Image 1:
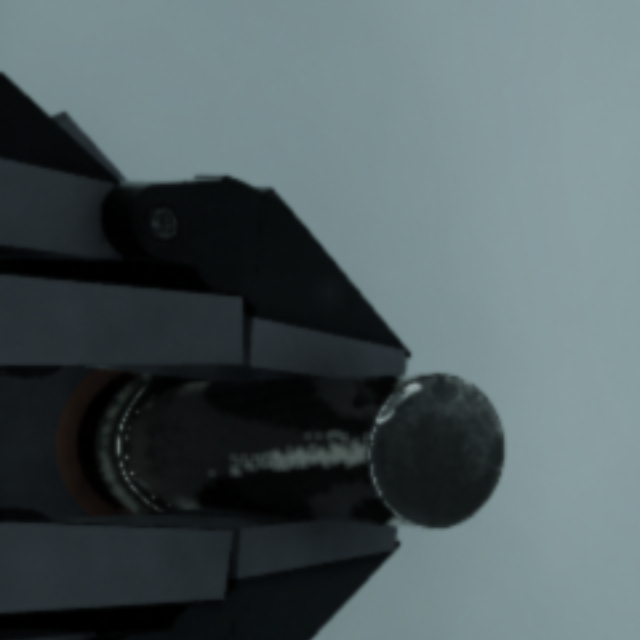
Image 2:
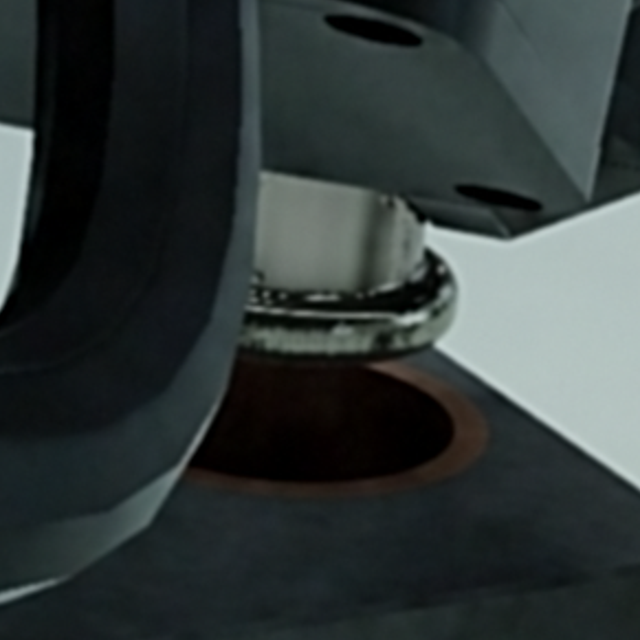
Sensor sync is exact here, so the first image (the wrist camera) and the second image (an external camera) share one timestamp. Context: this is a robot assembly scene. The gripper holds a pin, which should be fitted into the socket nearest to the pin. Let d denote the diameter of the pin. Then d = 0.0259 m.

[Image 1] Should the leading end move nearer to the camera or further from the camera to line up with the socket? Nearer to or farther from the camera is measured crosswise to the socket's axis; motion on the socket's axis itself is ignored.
further

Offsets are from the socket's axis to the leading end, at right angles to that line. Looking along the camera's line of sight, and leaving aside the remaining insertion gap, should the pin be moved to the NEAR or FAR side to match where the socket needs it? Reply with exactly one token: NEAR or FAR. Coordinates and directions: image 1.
FAR

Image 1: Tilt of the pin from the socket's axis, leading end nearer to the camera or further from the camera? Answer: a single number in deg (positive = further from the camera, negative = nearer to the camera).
-1

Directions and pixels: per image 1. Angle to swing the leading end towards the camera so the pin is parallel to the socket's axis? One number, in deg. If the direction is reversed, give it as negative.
-1

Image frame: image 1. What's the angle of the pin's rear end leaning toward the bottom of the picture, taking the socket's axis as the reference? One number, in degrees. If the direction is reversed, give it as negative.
0

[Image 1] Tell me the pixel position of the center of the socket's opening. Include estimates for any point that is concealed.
(175, 441)

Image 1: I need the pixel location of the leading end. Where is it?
(187, 444)

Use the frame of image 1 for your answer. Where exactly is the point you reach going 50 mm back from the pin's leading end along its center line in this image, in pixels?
(373, 449)

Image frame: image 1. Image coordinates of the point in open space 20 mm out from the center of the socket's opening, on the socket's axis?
(236, 443)

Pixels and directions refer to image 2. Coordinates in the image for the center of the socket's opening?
(279, 413)

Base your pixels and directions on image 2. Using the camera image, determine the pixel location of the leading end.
(285, 312)

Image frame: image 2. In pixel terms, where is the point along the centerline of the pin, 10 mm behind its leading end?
(298, 188)

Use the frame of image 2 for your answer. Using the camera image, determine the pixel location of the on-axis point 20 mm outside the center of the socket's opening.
(303, 168)

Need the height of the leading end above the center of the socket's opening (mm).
9.1 mm

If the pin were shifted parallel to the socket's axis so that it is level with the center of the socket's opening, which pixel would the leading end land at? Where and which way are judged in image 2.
(275, 423)

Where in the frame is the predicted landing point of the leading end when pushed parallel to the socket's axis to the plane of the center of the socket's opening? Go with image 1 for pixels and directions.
(160, 443)
